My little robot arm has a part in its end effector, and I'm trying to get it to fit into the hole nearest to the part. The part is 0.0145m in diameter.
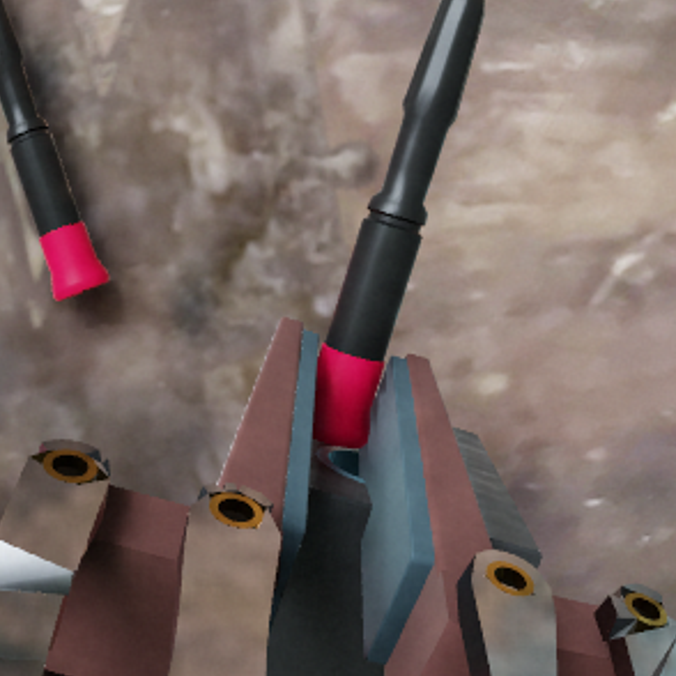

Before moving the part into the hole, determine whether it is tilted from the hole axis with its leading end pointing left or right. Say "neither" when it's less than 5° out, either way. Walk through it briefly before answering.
Leading end at (328, 434)
50 mm back along its center line: (411, 167)
If it were straight, that would be at (408, 167)
The difference has a component of 2.8 px right
At about 5.74 px/mm, that's 2.8 / 5.74 = 0.5 mm
Its back end leans asin(0.5 / 50) = 1° that way, so its leading end points left
Answer: neither

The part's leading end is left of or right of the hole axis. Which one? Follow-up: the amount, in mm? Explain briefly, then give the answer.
Leading end at (328, 434), hole at (379, 469)
Gap along the axis ≈ 3.7 mm
Pushed straight in, it lands at (323, 453)
Its miss has a component of 58.6 px left
Scale that way ≈ 5.48 px/mm
Offset = 58.6 / 5.48 = 10.7 mm
Answer: 10.7 mm left

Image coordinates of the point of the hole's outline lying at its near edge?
(377, 484)

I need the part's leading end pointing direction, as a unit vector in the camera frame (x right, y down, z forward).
[-0.29, 0.93, 0.23]

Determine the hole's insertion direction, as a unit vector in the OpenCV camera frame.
[-0.29, 0.93, 0.22]
